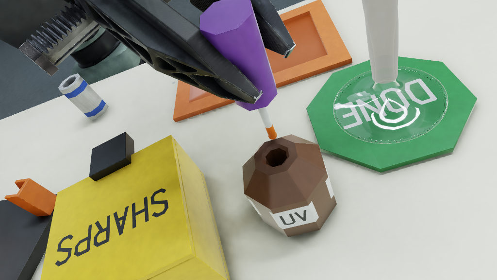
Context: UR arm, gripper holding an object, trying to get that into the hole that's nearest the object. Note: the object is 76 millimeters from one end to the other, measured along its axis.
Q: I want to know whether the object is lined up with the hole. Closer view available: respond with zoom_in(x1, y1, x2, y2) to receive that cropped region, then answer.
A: zoom_in(230, 100, 330, 200)
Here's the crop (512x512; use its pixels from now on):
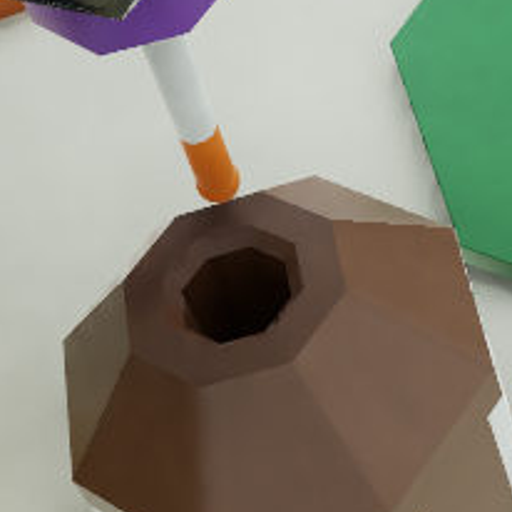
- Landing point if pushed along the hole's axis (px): (228, 205)
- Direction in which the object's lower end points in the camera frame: [0.27, 0.52, 0.81]
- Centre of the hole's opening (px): (230, 285)
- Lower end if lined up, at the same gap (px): (224, 272)
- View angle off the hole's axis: 40.7°
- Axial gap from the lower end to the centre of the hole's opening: 2.1 mm
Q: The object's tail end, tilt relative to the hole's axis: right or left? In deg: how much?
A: Right, 1.9°
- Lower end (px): (222, 192)
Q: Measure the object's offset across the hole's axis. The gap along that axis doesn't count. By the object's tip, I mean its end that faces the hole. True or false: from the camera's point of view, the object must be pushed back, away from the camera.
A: False
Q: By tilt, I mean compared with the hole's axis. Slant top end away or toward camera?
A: away
